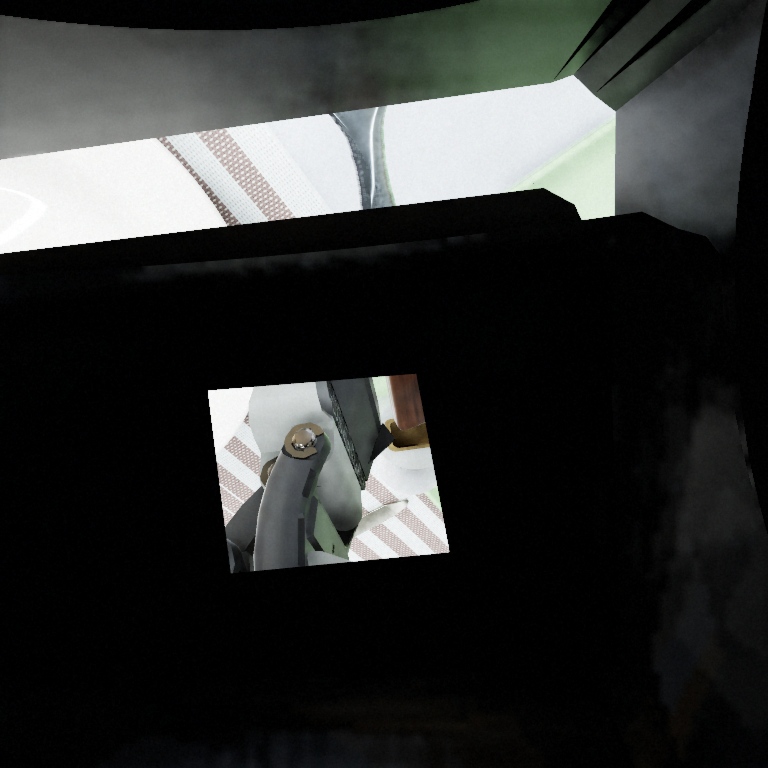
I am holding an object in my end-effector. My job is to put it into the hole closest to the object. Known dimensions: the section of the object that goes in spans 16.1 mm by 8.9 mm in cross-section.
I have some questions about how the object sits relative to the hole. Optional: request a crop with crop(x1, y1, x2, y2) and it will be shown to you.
crop(330, 340, 460, 470)
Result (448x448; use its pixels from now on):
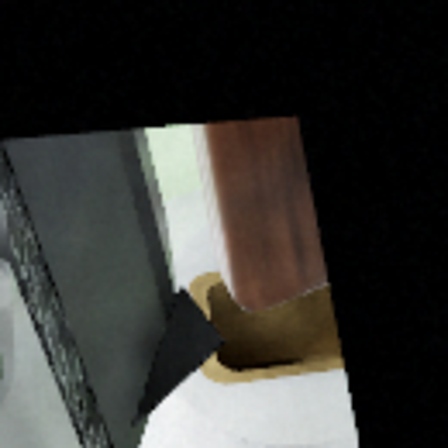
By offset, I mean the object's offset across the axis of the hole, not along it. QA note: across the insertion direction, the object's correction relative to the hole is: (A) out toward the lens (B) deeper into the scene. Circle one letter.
A
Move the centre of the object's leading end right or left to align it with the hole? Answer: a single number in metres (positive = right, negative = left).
0.0007
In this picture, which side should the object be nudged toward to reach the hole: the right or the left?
It should be nudged toward the right.
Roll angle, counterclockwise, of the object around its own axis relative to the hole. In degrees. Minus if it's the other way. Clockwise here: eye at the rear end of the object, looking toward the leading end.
13.8
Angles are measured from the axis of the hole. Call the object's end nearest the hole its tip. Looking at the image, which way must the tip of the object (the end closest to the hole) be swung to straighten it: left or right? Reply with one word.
left
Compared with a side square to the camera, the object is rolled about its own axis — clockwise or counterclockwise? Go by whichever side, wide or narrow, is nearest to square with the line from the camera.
Counterclockwise
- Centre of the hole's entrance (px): [288, 318]
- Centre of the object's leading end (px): [286, 272]
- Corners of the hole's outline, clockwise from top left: [204, 283], [355, 263], [374, 353], [218, 374]
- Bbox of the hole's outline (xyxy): [204, 263, 374, 374]
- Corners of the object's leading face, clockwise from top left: [225, 266], [321, 226], [348, 279], [250, 320]
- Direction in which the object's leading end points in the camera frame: [0.13, 0.50, 0.86]
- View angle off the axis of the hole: 25.1 degrees
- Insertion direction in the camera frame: [0.02, 0.51, 0.86]
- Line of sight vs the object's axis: 26.4 degrees
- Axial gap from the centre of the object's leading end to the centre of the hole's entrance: 0.0075 m
